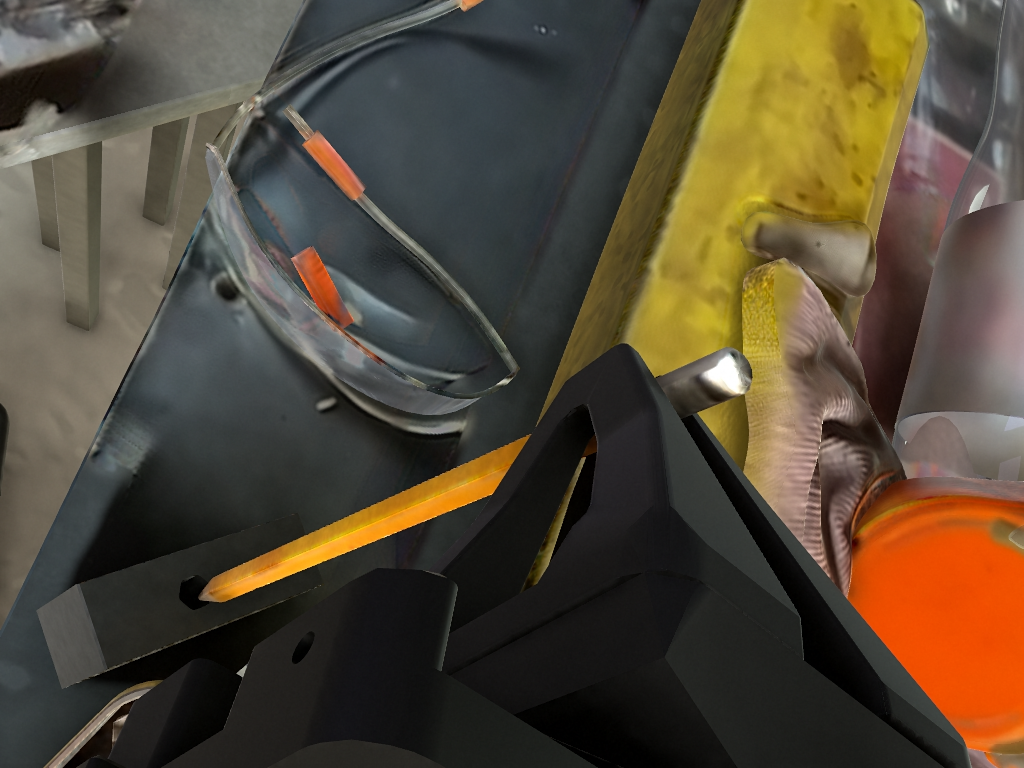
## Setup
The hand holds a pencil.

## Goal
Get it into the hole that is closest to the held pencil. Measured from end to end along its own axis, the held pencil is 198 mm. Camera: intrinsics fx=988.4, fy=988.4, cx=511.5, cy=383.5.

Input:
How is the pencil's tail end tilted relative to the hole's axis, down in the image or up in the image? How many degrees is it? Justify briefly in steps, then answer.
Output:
Leading end at [199, 598]
50 mm back along its center line: [277, 564]
If it were straight, that would be at [277, 559]
The difference has a component of 4.6 px down in the image
At about 3.97 px/mm, that's 4.6 / 3.97 = 1.2 mm
Its tail end leans asin(1.2 / 50) = 1° that way, so its leading end points up in the image
Answer: Down, 1°
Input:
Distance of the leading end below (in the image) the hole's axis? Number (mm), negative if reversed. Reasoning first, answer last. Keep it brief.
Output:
Leading end at [199, 598], hole at [195, 592]
Gap along the axis ≈ 1.8 mm
Pushed straight in, it lands at [196, 599]
Its miss has a component of 6.7 px down in the image
Scale that way ≈ 3.46 px/mm
Offset = 6.7 / 3.46 = 1.9 mm
Answer: 1.9
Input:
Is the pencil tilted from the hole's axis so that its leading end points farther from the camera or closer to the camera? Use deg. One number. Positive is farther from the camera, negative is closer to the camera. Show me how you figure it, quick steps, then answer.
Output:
If it were straight, the pencil would be seen about 25° from end-on
It's seen about 24° from end-on
Its tail end leans 25 - 24 = 1° closer to the camera, so its leading end points farther from the camera
Answer: 1
